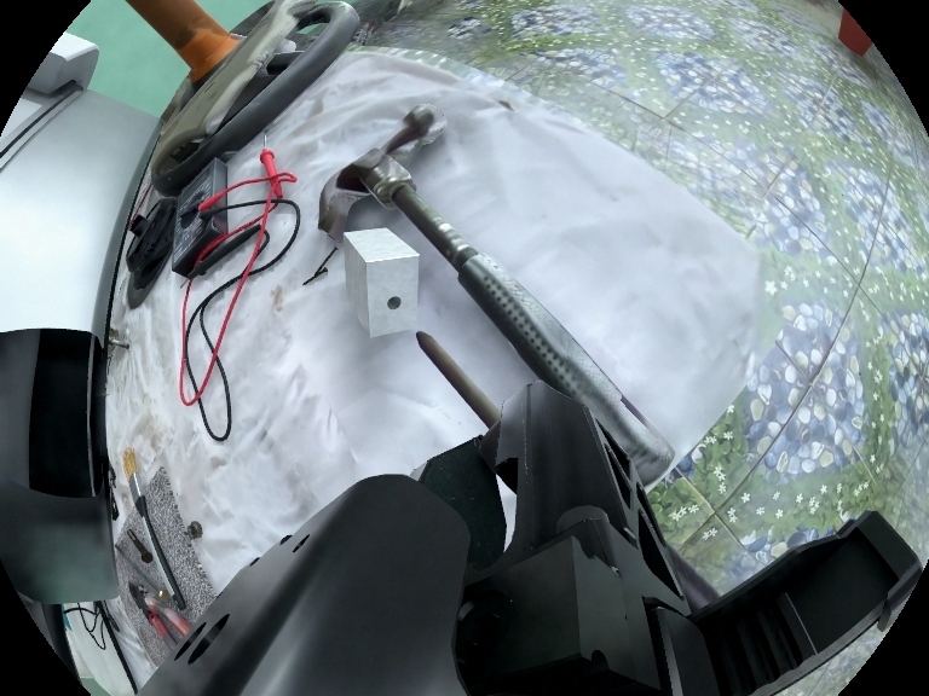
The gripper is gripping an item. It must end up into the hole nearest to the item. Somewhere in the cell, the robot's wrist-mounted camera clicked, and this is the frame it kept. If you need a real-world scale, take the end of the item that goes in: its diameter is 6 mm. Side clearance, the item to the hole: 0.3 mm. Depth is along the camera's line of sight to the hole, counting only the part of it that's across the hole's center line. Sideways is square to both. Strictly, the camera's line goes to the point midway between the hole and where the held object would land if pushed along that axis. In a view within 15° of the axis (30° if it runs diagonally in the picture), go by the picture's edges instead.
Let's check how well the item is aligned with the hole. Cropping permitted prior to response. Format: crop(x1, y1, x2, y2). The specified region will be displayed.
crop(350, 250, 510, 410)
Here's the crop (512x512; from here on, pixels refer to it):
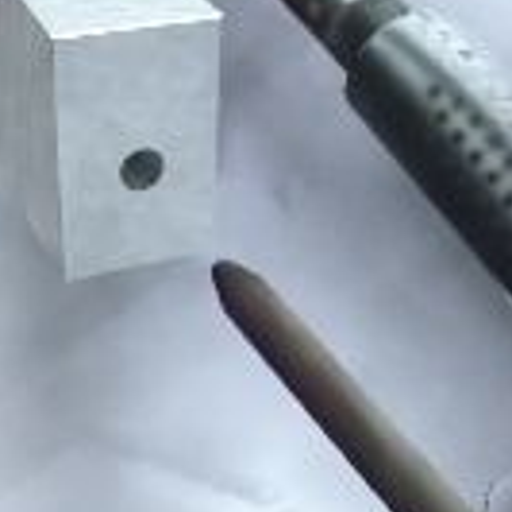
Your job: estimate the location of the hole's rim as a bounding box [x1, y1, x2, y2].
[120, 148, 164, 190]
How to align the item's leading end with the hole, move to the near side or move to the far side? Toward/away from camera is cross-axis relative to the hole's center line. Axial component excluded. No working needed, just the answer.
far side
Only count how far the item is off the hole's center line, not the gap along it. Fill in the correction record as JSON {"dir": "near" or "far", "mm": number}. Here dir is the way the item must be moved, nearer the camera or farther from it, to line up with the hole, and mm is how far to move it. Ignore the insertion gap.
{"dir": "far", "mm": 3.8}
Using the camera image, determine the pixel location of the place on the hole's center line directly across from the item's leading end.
(235, 289)
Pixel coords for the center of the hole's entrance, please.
(142, 169)
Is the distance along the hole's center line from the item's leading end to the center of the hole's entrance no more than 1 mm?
no
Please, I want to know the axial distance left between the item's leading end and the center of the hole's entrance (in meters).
0.0327 m
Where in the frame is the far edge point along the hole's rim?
(154, 185)
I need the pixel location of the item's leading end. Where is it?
(221, 269)
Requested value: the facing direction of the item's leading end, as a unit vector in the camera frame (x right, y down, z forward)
[-0.55, -0.57, 0.61]
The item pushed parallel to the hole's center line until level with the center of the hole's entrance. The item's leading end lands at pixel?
(129, 151)
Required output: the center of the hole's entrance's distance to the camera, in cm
16.0 cm
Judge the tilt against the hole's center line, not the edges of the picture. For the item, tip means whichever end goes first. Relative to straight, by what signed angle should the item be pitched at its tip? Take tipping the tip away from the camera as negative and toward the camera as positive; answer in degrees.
-6.1°
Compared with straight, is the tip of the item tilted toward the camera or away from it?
The tip is tilted 6.1° toward the camera.
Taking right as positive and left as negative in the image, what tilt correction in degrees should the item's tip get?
1.7°
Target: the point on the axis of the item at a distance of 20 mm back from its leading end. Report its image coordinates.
(310, 373)
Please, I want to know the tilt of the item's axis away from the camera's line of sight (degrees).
45.9 deg
